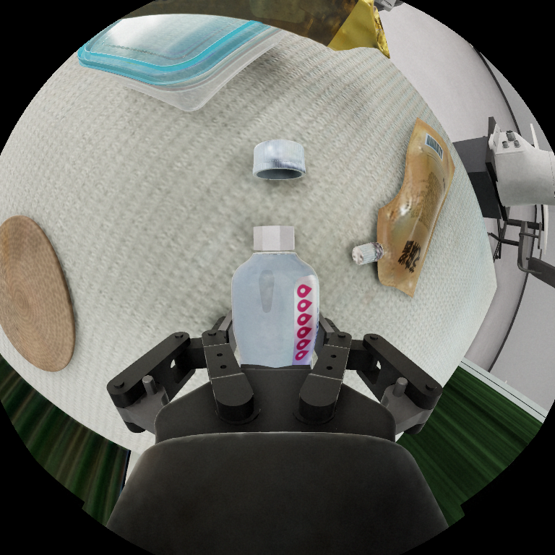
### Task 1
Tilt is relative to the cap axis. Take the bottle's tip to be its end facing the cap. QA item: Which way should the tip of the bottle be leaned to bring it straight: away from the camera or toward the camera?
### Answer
The tip should be leaned 3° toward the camera.
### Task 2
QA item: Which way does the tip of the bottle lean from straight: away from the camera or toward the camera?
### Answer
The tip leans 3° away from the camera.
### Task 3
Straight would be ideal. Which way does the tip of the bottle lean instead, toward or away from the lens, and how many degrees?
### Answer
Away from the lens, 3°
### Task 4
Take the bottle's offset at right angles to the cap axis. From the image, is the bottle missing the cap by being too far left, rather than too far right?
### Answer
Yes
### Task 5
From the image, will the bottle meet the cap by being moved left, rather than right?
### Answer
No
